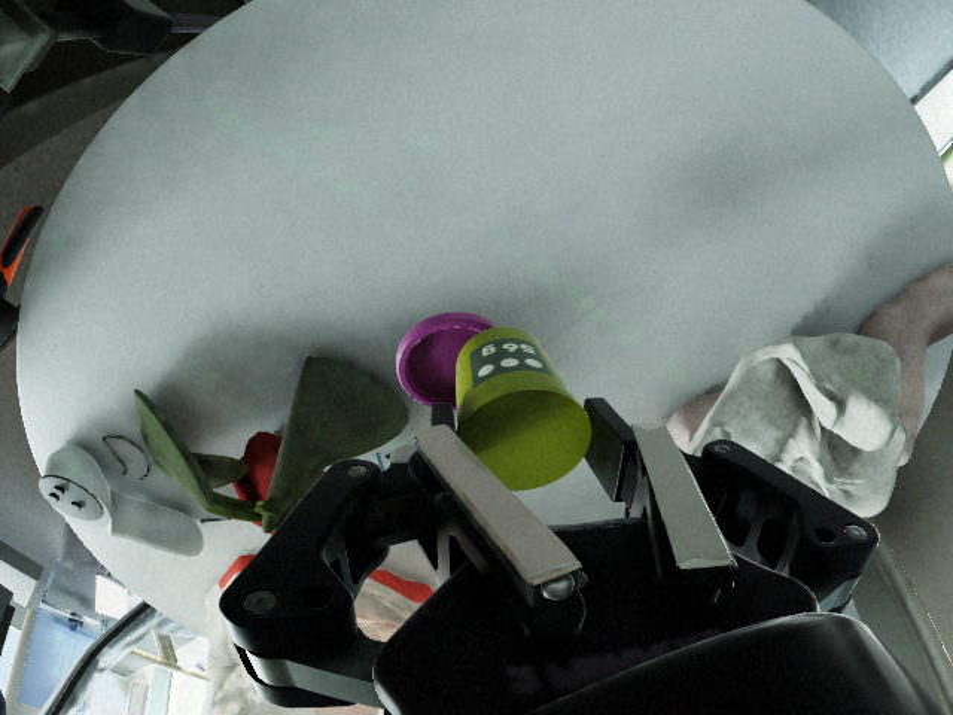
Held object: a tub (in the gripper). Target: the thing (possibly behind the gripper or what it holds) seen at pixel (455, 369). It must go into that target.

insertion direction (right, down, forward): [-0.11, -0.62, 0.78]
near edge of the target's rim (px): [446, 328]
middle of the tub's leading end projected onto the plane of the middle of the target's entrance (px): [499, 358]
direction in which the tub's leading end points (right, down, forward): [-0.09, -0.54, 0.83]
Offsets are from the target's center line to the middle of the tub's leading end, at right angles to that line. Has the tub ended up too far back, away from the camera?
No
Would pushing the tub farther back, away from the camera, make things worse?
No
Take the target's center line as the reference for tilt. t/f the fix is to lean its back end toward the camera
false
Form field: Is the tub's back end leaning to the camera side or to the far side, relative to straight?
The back end leans 5° to the camera side.
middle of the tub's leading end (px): [500, 364]
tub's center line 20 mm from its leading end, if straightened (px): [508, 396]
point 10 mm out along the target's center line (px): [457, 384]
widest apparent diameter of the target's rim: 99 px
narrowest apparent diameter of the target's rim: 77 px
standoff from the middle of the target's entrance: 3.7 mm
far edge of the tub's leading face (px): [505, 398]
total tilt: 5°
